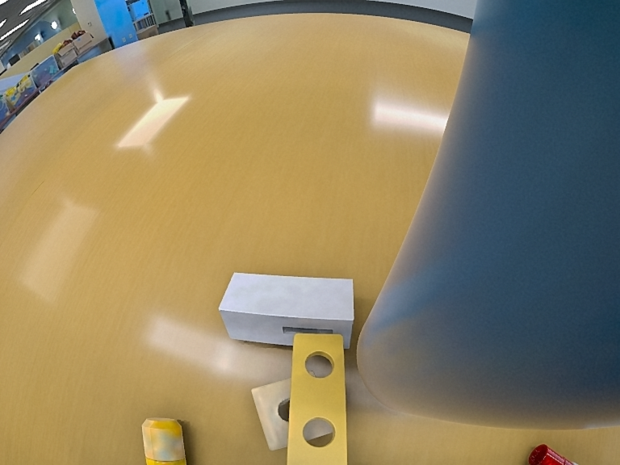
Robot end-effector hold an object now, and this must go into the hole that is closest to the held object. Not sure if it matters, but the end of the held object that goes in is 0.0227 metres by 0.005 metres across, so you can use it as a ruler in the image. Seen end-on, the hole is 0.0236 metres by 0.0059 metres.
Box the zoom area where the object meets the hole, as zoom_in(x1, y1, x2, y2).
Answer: zoom_in(220, 245, 440, 465)
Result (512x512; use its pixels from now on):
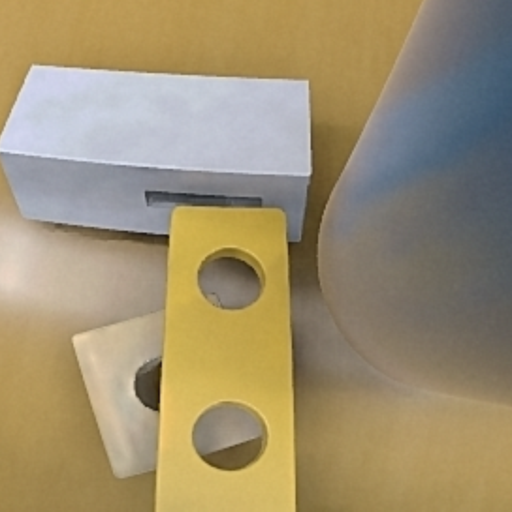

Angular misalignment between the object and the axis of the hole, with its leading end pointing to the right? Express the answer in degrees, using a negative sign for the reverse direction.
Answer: -4

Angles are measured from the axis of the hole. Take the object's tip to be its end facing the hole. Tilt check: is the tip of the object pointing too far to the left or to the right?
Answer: left

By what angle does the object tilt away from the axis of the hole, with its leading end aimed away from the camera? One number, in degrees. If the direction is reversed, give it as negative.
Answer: -8

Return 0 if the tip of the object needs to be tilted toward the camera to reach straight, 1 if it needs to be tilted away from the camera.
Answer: 1

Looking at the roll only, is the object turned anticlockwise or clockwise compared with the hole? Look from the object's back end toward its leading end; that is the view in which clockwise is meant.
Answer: clockwise

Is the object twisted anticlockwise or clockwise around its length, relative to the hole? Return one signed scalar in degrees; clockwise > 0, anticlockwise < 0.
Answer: 7

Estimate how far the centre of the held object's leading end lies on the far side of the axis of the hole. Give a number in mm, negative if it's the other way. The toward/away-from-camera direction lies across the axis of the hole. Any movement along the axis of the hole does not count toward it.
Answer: -0.6

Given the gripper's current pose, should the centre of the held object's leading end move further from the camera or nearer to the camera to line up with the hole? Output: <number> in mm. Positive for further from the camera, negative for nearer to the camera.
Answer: 0.6

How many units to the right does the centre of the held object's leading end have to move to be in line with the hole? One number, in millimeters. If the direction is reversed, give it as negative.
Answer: -5.3

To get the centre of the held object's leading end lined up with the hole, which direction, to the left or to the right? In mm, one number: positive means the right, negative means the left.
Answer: -5.3
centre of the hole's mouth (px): x=203, y=203
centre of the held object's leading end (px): x=229, y=210
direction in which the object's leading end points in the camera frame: [0.03, -0.67, 0.74]
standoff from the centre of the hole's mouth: 1.5 mm
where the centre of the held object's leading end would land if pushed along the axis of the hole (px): x=229, y=204
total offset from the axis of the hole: 5.3 mm
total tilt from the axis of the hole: 9°
